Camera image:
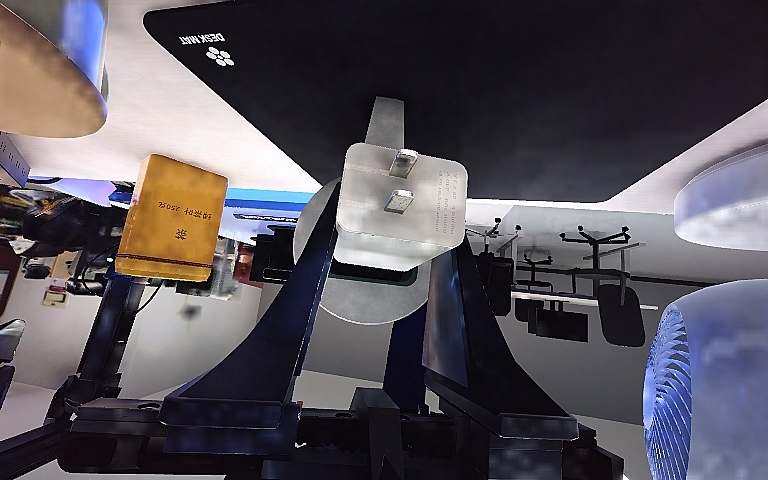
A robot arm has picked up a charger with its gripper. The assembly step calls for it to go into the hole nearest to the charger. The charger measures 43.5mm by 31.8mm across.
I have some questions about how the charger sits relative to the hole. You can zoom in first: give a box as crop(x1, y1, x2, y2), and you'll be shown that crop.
crop(280, 130, 450, 300)
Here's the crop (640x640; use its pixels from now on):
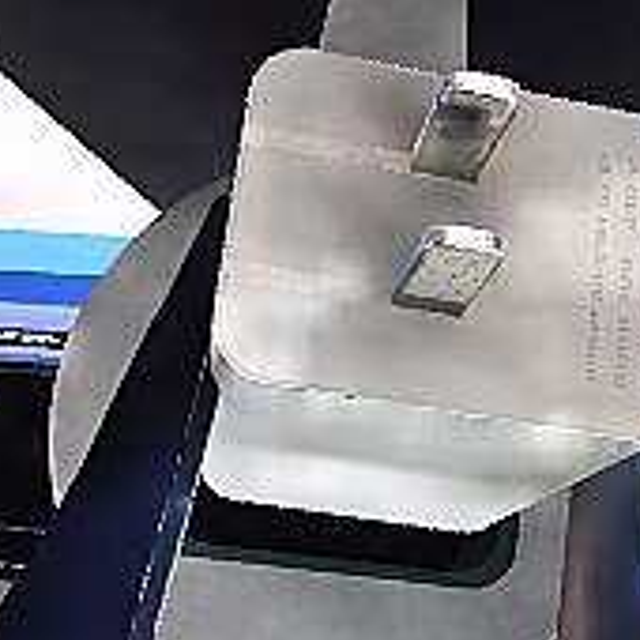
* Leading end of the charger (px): [363, 408]
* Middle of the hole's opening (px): [348, 432]
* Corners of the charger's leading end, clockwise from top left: [228, 279], [518, 327], [499, 538], [194, 495]
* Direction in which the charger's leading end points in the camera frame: [-0.17, 0.22, 0.96]
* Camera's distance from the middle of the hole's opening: 17.3 cm

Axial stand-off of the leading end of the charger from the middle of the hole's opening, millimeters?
Can't tell exactly when looking along the axis: probably 0 to 15 mm. A look from the side would help.
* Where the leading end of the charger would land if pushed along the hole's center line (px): [358, 416]
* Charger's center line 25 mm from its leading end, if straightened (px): [382, 375]

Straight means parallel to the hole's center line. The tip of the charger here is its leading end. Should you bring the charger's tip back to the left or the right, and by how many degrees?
The right, 3°

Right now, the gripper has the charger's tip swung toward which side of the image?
Left

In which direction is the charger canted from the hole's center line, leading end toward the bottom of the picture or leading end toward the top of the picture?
Down

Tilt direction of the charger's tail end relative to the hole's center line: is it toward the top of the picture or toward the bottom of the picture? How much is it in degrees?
4° up

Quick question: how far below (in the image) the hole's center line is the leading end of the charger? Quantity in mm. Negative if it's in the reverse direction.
-2

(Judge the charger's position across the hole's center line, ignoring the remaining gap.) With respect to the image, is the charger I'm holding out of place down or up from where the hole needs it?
up

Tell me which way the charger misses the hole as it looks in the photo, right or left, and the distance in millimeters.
Right, 1 millimeter
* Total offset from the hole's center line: 3 mm
